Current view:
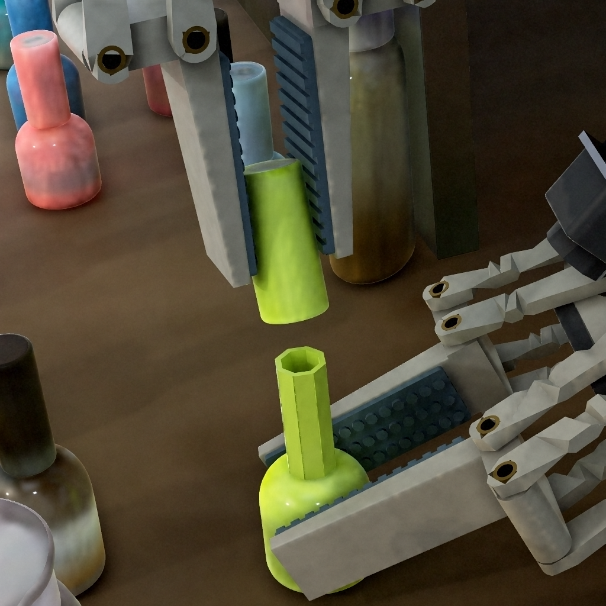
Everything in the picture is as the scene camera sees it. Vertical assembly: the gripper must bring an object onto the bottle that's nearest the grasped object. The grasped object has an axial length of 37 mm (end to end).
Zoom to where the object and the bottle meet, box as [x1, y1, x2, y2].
[130, 140, 410, 420]
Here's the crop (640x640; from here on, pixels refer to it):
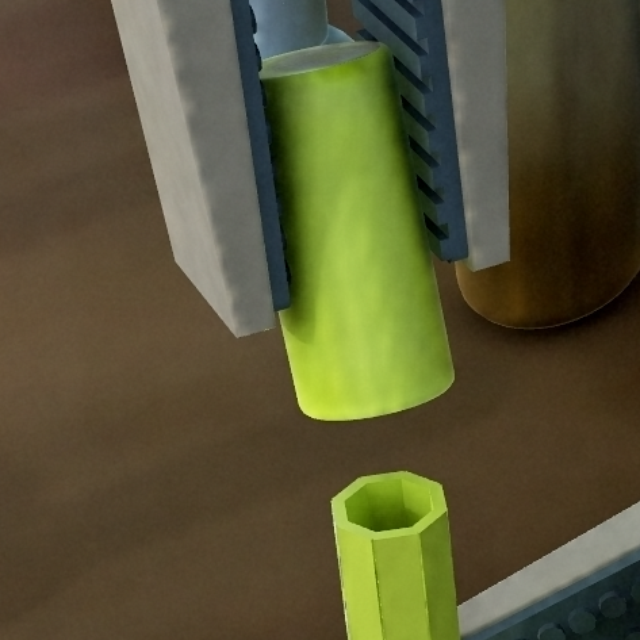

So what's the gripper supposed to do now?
Tilt the object's rear end 5.0° to the right and 18.6° nearer to the camera, pivoting on its leading end. Then guide it straight on.
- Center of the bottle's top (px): (389, 504)
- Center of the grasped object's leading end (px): (378, 397)
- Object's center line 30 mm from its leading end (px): (321, 122)
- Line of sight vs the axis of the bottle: 54.7°
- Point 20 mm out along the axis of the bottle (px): (371, 349)
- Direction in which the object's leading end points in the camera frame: [0.20, 0.95, 0.25]
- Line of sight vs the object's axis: 75.2°
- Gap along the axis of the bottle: 13.5 mm
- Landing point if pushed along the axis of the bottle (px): (390, 501)
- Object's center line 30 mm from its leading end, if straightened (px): (350, 150)
